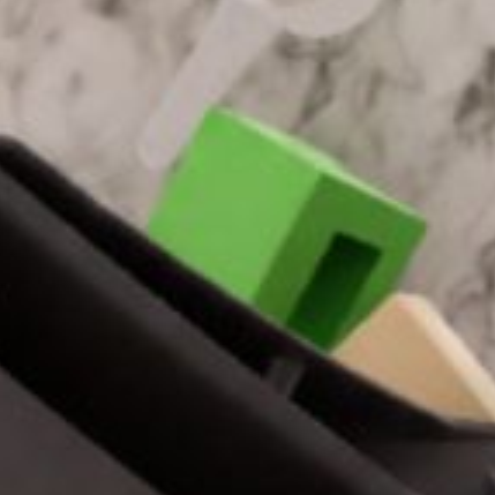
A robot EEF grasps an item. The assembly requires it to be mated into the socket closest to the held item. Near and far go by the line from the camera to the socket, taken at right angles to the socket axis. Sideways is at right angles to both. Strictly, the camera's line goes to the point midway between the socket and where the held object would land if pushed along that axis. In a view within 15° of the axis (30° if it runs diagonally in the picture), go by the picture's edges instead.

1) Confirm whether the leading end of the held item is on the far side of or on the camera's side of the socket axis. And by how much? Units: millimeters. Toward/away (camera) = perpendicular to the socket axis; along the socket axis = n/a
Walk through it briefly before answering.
Leading end at (368, 333), socket at (329, 298)
Gap along the axis ≈ 15.9 mm
Pushed straight in, it lands at (318, 296)
Its miss has a component of 10.2 px towards the camera
Scale that way ≈ 2.59 px/mm
Offset = 10.2 / 2.59 = 3.9 mm
So: camera's side, 3.9 mm
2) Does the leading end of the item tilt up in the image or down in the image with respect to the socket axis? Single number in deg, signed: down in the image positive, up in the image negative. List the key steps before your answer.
Leading end at (368, 333)
10 mm back along its center line: (396, 370)
If it were straight, that would be at (402, 359)
The difference has a component of 12.6 px down in the image
At about 4.94 px/mm, that's 12.6 / 4.94 = 2.6 mm
Its tail end leans asin(2.6 / 10) = 15° that way, so its leading end points up in the image
So: -15
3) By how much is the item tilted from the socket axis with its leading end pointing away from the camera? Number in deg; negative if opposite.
-12
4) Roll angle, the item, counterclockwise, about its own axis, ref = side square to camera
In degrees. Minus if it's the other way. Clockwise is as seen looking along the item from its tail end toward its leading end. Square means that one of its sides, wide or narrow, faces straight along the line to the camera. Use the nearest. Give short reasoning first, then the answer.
Across its leading end, its midline runs from (328, 372) to (409, 292)
Square to the camera, that would run from (320, 370) to (415, 296)
So it's rolled about 21° counterclockwise
So: 21
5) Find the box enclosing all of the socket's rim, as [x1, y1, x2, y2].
[270, 231, 384, 358]
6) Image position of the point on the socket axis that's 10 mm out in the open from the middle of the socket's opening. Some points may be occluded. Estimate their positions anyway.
(359, 321)
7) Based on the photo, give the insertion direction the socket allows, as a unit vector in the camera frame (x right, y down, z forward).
[-0.69, -0.50, 0.52]
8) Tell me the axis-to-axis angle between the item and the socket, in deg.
19 deg
